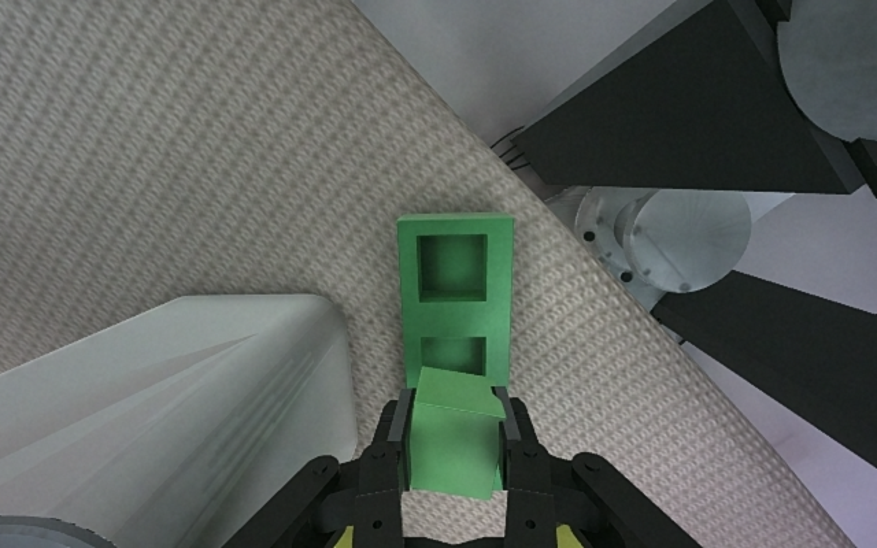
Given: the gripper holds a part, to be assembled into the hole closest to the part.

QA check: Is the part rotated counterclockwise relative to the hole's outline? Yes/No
No

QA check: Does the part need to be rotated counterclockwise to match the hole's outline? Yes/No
Yes

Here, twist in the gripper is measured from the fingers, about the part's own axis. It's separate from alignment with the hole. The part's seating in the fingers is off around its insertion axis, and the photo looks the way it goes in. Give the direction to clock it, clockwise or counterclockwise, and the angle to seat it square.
counterclockwise, 11°

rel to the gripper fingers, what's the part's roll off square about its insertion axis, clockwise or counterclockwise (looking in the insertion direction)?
clockwise

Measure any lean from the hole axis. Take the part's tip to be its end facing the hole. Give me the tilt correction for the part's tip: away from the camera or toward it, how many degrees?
Toward the camera, 8°

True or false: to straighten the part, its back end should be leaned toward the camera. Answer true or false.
false

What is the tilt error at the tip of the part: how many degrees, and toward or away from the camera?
8° away from the camera

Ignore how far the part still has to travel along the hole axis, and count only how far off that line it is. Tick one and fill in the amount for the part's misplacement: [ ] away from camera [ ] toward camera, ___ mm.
Away from camera, 2.1 mm

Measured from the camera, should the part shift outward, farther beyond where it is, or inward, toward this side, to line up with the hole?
Inward
